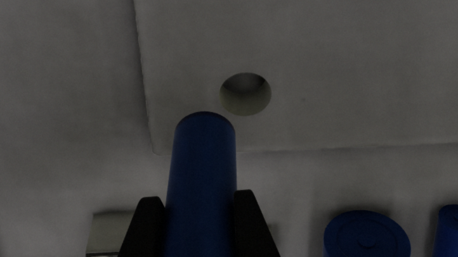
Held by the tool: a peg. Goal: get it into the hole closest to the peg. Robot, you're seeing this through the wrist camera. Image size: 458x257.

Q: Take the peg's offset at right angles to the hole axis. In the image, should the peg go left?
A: No

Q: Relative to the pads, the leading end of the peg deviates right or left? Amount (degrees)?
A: Right, 1°

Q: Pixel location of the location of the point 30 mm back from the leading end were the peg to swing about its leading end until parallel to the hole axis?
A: [205, 220]

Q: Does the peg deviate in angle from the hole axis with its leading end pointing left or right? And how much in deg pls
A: Right, 2°

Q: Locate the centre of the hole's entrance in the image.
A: [245, 95]

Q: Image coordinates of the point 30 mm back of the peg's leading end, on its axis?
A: [201, 219]

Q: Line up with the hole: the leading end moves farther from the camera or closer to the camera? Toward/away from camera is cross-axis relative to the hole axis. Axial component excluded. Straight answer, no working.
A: Farther

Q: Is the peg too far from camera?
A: No

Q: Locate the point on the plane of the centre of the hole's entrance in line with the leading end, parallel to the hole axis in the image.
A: [204, 67]

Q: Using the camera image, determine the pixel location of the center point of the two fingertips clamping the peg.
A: [192, 200]

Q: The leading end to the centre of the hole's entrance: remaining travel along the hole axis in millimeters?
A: 34.4 mm

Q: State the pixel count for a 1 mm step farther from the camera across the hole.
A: 2.6

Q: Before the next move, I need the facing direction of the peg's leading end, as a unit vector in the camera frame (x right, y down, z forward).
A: [-0.01, -0.52, 0.86]

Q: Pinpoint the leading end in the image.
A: [204, 135]
